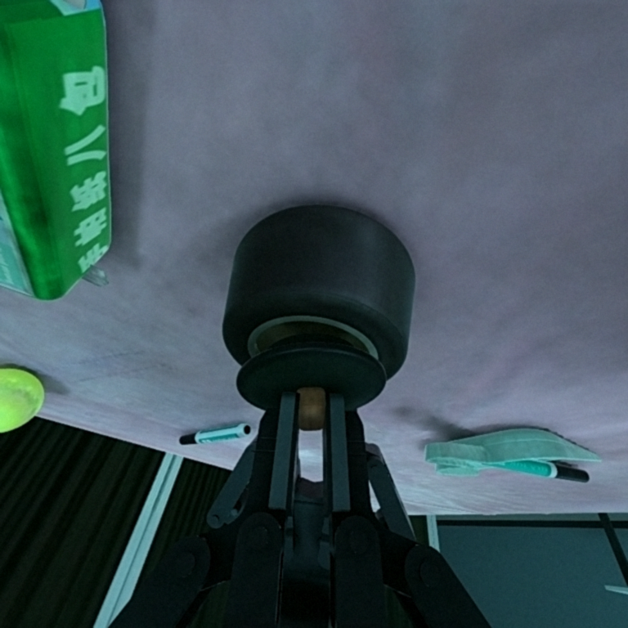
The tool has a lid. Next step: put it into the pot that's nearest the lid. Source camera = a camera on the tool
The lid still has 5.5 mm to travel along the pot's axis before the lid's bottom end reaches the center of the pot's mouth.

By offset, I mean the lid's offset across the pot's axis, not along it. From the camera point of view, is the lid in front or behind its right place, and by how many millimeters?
In front, 6.1 mm
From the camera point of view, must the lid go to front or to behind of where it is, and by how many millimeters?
To behind, 6.1 mm
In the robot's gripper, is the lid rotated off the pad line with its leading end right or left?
Left
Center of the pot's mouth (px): [311, 357]
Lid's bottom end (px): [311, 361]
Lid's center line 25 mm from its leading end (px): [312, 417]
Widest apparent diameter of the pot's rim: 117 px
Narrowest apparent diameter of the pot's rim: 62 px
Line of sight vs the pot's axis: 59°
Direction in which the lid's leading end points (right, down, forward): [-0.03, -0.77, 0.64]
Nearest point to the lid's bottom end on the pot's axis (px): [310, 368]
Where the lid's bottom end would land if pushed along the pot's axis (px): [312, 350]
